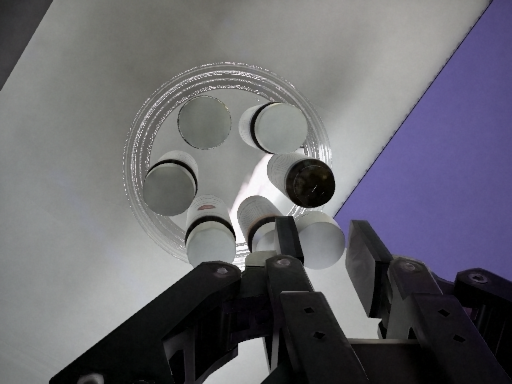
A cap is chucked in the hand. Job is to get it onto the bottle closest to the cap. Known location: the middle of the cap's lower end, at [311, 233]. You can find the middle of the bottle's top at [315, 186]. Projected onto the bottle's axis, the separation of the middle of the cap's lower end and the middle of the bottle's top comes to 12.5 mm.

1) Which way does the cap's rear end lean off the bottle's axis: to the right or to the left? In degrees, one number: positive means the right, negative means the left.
-1
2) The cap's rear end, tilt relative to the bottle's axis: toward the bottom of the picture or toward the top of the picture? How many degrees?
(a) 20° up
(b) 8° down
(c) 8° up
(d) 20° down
b
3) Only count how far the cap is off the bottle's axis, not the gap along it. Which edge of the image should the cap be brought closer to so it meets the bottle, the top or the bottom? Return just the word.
top
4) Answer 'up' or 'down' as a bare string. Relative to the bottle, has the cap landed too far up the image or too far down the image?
down
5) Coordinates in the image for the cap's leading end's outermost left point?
[287, 233]
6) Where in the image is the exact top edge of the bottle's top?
[316, 166]
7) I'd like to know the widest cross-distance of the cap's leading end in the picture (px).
48
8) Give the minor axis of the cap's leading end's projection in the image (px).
43
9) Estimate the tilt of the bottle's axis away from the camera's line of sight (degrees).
18
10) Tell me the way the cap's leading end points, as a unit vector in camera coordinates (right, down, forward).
[-0.11, -0.30, 0.95]
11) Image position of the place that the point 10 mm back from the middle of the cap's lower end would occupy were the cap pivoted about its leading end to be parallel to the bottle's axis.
[318, 239]
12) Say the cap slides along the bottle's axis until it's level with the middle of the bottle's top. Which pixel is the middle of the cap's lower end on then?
[304, 225]
